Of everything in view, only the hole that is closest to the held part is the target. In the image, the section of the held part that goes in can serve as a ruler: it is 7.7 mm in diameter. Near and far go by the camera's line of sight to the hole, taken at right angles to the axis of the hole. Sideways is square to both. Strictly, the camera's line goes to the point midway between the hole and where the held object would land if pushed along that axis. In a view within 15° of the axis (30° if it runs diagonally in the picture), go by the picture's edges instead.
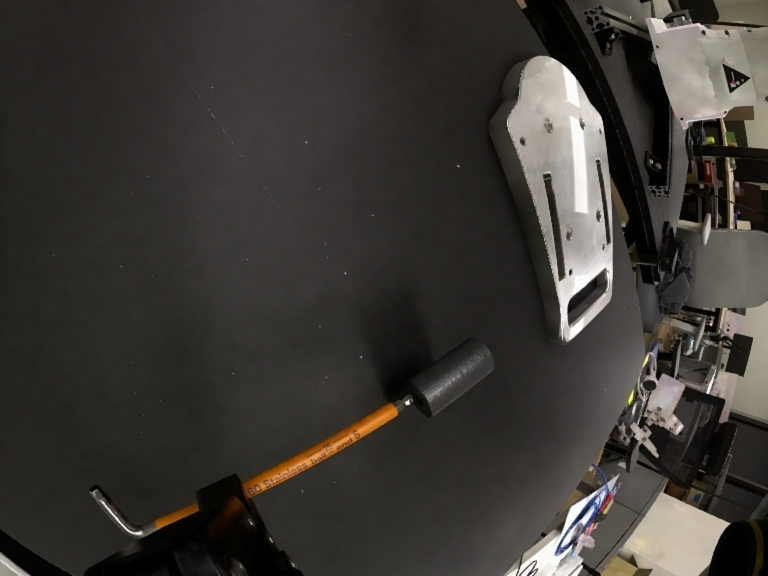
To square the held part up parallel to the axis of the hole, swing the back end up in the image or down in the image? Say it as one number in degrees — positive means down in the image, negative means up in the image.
1
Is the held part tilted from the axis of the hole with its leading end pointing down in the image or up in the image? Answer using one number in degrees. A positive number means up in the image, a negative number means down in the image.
-1
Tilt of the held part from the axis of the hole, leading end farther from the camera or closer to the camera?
farther
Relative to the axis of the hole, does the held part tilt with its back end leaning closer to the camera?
yes
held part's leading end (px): (411, 397)
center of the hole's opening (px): (418, 399)
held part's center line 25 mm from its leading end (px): (371, 422)
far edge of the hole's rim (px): (416, 400)
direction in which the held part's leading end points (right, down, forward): [0.80, -0.34, 0.50]
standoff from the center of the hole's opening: 2.7 mm
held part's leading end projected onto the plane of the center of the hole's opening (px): (415, 394)
